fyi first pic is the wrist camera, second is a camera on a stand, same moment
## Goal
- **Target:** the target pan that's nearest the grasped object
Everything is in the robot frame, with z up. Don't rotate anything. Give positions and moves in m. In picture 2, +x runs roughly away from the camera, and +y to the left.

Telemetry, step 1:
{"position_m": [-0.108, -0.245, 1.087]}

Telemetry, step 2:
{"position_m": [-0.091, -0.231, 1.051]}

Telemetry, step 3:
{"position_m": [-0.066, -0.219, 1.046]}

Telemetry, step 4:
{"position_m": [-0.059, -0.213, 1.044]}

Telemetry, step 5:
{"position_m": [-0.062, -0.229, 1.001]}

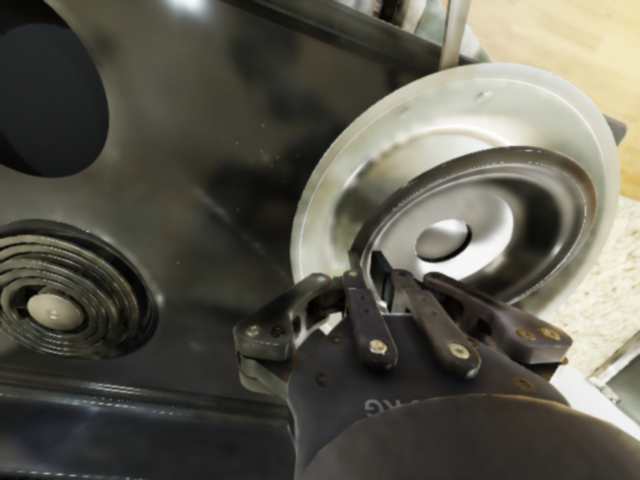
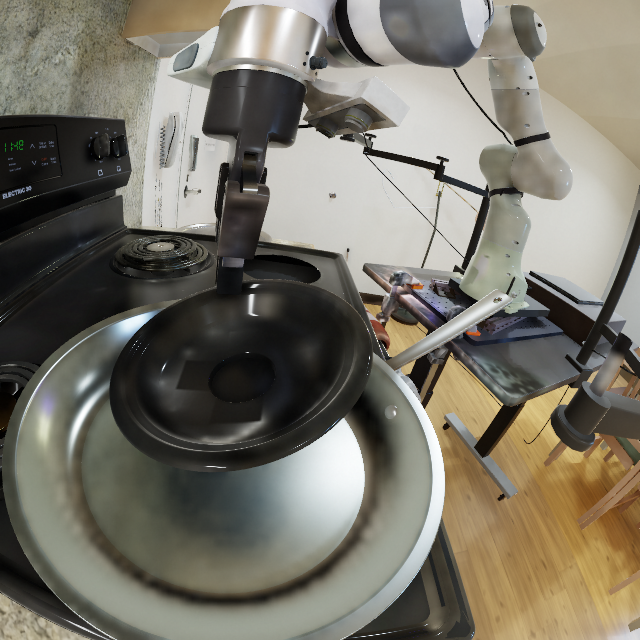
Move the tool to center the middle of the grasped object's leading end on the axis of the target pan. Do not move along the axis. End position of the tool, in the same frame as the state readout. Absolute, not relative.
[-0.084, -0.218, 1.001]

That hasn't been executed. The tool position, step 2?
[-0.091, -0.231, 1.051]
